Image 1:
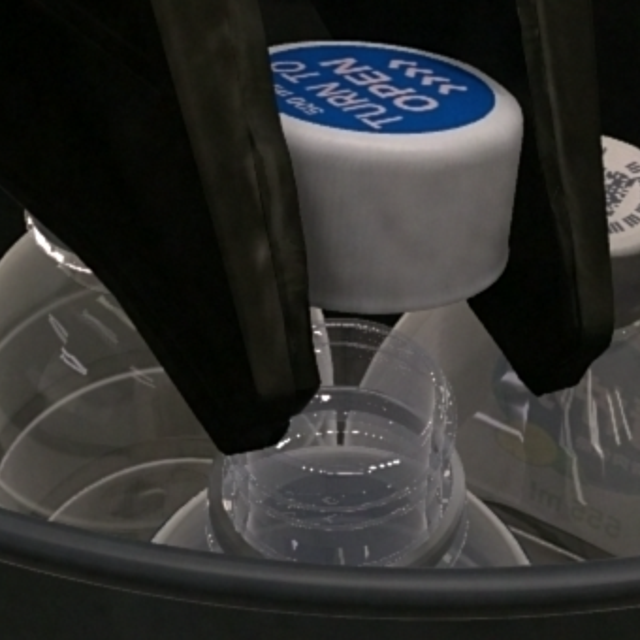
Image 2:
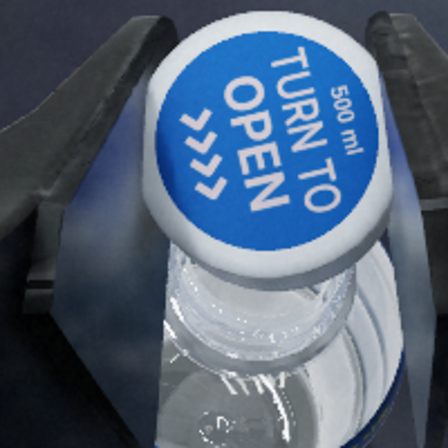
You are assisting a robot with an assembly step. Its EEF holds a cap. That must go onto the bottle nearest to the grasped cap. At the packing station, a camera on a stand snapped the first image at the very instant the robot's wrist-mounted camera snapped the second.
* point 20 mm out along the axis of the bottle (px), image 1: (343, 257)
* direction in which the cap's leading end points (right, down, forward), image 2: [0.03, 0.29, 0.96]
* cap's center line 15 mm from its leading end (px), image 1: (368, 100)
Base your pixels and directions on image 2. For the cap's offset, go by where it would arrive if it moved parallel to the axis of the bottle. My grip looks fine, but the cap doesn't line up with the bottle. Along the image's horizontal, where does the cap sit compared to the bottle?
To the left of it.
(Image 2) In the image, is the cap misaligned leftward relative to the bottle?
Yes
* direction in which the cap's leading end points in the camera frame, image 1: [-0.11, 0.90, 0.43]
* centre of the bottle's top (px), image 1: (340, 390)
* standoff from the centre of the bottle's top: 24 mm
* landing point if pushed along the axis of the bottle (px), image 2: (261, 225)
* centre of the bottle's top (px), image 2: (263, 241)
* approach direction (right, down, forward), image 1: [-0.06, 0.77, 0.63]
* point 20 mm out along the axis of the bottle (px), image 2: (275, 194)
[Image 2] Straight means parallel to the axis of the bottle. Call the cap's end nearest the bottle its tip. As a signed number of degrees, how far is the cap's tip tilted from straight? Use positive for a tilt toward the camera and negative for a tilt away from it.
-13°
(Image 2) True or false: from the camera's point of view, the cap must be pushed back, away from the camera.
False
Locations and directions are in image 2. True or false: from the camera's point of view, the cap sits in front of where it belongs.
False
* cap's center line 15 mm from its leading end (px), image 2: (267, 141)
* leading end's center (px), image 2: (275, 165)
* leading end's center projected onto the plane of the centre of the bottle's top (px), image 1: (351, 403)
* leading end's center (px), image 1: (356, 238)
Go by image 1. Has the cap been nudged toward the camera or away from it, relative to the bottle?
Toward it
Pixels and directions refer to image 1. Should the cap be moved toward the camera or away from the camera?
away from the camera
